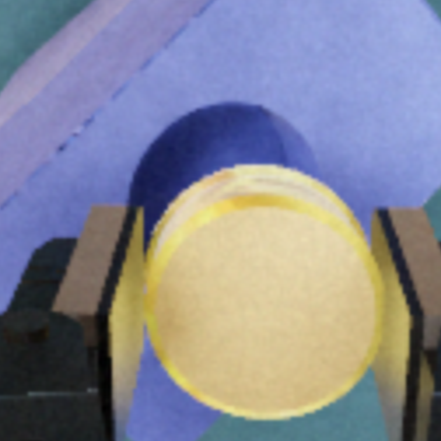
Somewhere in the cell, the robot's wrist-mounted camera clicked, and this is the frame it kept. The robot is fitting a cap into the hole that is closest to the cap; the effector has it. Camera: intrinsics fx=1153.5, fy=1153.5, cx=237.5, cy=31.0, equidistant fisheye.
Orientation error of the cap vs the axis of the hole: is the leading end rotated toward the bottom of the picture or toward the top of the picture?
down
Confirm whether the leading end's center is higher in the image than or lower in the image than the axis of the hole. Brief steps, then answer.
Leading end at (258, 273), hole at (227, 203)
Gap along the axis ≈ 24.7 mm
Pushed straight in, it lands at (201, 229)
Its miss has a component of 23.8 px toward the bottom of the picture
Scale that way ≈ 5.73 px/mm
Offset = 23.8 / 5.73 = 4.2 mm
=> lower
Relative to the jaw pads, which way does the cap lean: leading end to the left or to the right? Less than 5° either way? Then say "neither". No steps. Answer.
neither
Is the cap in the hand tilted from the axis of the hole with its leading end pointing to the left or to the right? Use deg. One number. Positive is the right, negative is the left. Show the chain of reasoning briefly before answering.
Leading end at (258, 273)
20 mm back along its center line: (261, 306)
If it were straight, that would be at (315, 318)
The difference has a component of 50.7 px to the left
At about 7.04 px/mm, that's 50.7 / 7.04 = 7.2 mm
Its tail end leans asin(7.2 / 20) = 21° that way, so its leading end points to the right
=> 21
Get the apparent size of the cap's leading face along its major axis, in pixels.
225 px
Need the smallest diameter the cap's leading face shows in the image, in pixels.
212 px
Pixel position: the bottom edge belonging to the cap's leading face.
(258, 380)
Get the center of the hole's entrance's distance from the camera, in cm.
19.4 cm
